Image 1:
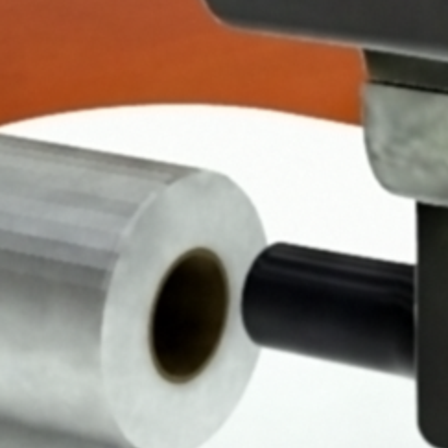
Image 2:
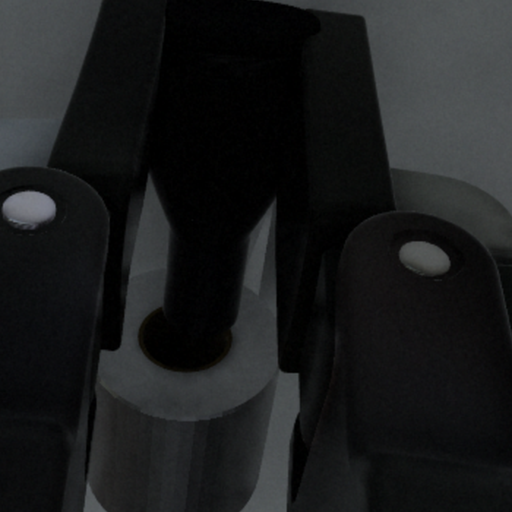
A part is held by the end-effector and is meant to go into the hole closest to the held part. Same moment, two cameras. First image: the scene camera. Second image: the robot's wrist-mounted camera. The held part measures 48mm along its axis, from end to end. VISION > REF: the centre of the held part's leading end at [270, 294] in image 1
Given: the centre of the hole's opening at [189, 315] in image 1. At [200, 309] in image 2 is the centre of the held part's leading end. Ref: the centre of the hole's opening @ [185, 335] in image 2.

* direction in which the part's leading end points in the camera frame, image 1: [-0.81, -0.16, 0.56]
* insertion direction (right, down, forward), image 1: [-0.82, -0.17, 0.55]
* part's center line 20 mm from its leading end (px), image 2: [213, 202]
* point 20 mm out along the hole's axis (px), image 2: [194, 239]
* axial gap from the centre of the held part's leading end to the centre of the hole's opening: 11.3 mm
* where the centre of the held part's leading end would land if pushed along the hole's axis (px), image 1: [177, 275]

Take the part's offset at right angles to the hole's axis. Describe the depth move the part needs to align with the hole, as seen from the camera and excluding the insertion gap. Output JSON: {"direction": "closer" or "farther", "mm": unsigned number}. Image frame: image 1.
{"direction": "farther", "mm": 3.7}

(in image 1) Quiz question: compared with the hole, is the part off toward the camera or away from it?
Toward it
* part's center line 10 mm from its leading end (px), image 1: [355, 310]
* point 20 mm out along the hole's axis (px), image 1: [355, 350]
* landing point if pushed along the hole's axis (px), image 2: [195, 362]

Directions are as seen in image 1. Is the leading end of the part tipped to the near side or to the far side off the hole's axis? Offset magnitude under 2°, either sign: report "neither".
neither

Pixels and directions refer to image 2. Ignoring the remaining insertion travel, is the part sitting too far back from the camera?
No.

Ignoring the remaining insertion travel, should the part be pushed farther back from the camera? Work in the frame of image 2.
Yes.
